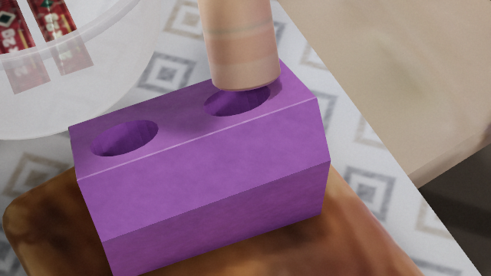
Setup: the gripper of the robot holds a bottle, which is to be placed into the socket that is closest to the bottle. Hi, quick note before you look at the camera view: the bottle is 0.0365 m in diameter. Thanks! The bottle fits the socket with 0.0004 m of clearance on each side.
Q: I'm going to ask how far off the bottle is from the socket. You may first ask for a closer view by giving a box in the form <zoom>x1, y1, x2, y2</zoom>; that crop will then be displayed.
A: <zoom>140, 0, 330, 190</zoom>
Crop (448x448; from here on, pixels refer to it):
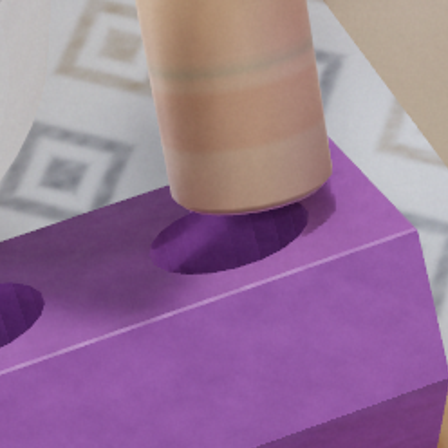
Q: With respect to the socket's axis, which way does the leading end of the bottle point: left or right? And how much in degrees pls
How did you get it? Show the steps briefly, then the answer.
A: Leading end at (253, 191)
30 mm back along its center line: (231, 63)
If it were straight, that would be at (221, 70)
The difference has a component of 12.1 px right
At about 4.55 px/mm, that's 12.1 / 4.55 = 2.7 mm
Its back end leans asin(2.7 / 30) = 5° that way, so its leading end points left
Answer: 5 degrees left
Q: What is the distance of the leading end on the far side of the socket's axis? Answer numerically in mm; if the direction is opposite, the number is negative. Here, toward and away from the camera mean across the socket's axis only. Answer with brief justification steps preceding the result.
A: Leading end at (253, 191), socket at (228, 233)
Gap along the axis ≈ 8.4 mm
Pushed straight in, it lands at (262, 224)
Its miss has a component of 0.0 px away from the camera
Scale that way ≈ 1.81 px/mm
Offset = 0.0 / 1.81 = 0.0 mm
Answer: 0.0
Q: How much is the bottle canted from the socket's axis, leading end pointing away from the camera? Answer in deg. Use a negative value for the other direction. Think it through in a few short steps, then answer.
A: If it were straight, the bottle would be seen about 67° from end-on
It's seen about 73° from end-on
Its back end leans 73 - 67 = 6° away from the camera, so its leading end points towards the camera
Answer: -6
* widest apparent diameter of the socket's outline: 164 px
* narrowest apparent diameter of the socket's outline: 68 px
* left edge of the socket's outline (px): (148, 255)
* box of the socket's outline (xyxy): [149, 196, 307, 274]
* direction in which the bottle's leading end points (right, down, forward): [0.16, 0.92, 0.35]
